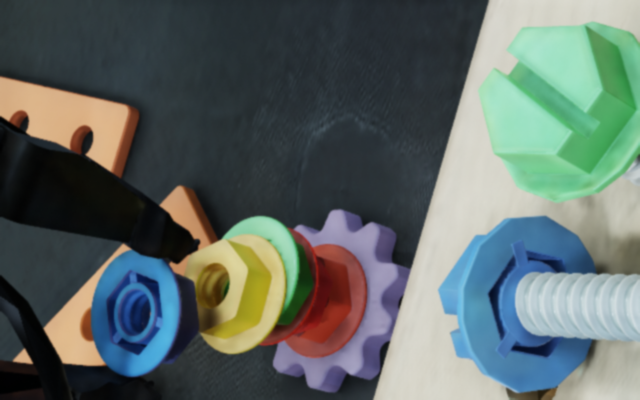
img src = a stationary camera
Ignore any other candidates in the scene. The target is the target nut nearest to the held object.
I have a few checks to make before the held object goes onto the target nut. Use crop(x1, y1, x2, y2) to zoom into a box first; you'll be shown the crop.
crop(0, 120, 280, 400)
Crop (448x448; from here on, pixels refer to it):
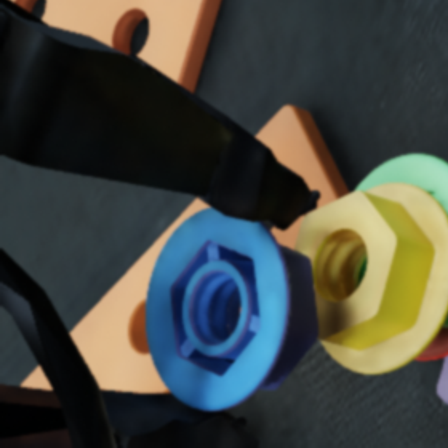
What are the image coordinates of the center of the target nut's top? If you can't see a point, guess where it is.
[339, 264]
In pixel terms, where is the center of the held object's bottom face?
[266, 313]
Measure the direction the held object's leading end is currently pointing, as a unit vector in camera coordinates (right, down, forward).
[0.66, 0.12, 0.74]
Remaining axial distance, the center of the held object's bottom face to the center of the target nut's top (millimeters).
11.9 mm
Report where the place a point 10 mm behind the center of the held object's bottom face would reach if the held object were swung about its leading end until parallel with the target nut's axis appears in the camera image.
[225, 301]
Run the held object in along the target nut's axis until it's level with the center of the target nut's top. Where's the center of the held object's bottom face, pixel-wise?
[313, 325]
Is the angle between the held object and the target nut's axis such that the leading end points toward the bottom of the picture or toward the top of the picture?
Up
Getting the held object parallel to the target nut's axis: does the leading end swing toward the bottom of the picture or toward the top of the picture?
Down
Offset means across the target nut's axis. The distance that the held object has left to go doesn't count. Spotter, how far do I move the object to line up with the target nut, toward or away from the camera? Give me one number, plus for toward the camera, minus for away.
+1.9 mm
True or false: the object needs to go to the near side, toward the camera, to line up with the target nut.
True
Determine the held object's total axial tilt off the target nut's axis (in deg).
7 degrees
